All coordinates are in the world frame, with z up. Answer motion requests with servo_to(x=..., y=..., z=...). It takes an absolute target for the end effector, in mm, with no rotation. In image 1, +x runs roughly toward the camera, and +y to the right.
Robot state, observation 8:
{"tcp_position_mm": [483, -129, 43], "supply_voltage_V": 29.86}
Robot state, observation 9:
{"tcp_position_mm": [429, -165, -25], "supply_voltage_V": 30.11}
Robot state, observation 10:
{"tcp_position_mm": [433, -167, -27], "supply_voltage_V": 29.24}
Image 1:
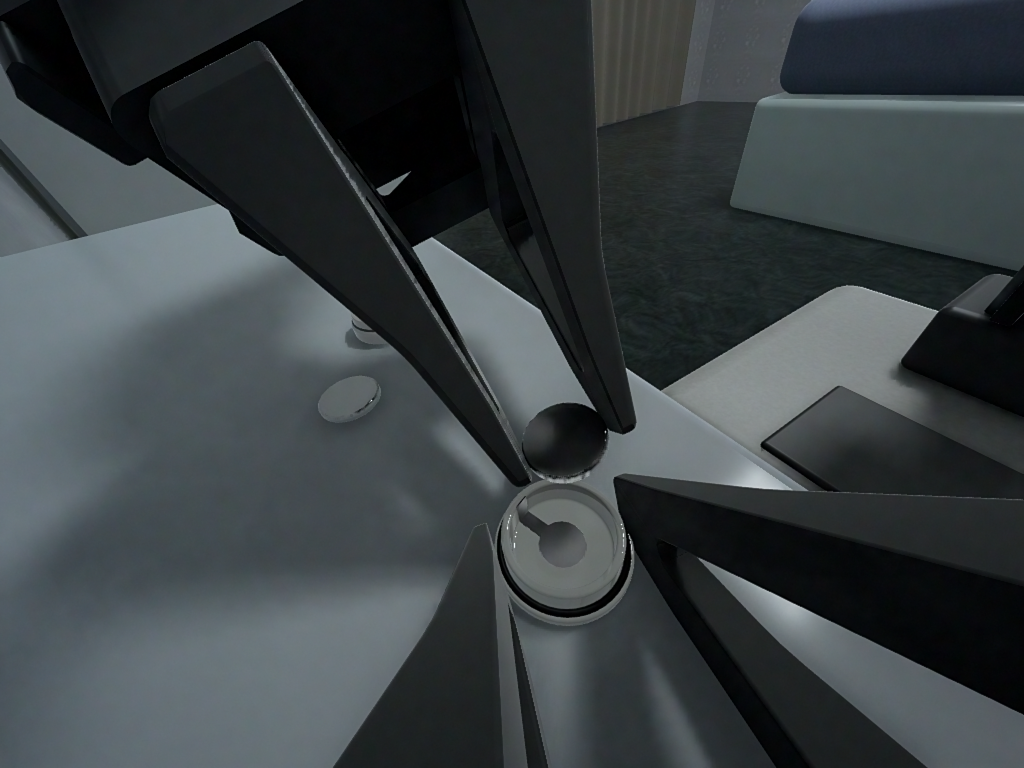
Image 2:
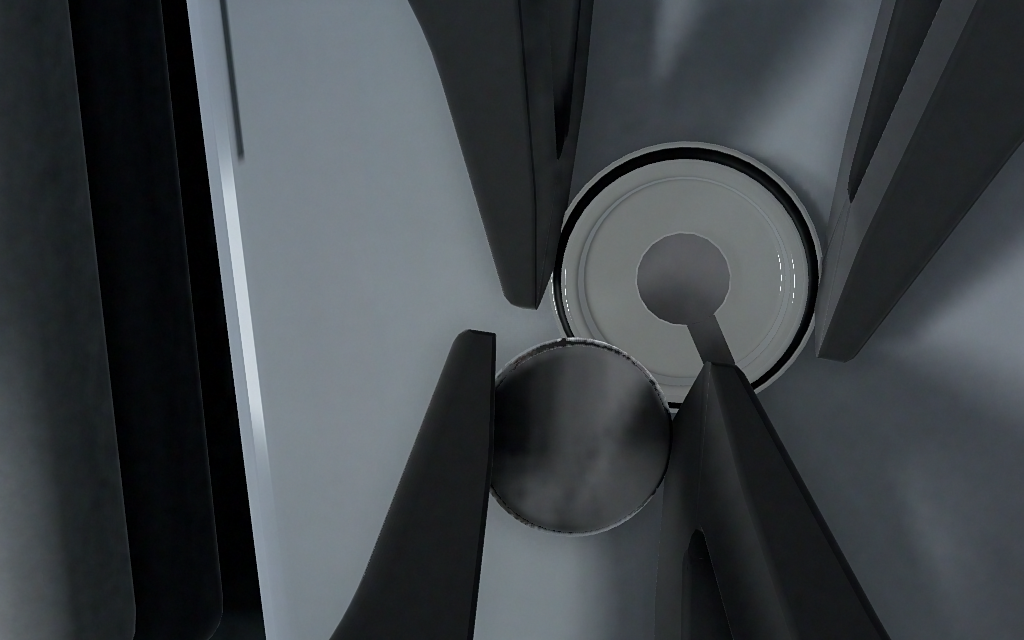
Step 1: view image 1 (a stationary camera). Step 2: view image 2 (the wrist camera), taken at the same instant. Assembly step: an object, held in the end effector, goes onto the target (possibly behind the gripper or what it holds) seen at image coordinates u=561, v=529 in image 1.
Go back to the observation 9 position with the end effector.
servo_to(x=429, y=-165, z=-25)

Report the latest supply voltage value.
29.24 V

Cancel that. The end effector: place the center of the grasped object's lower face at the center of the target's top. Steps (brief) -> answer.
Now at [433, -167, -27]
Move by [18, -4, -4]
x: 433 + 18 = 451
y: -167 - 4 = -171
z: -27 - 4 = -31
=> servo_to(x=451, y=-171, z=-31)
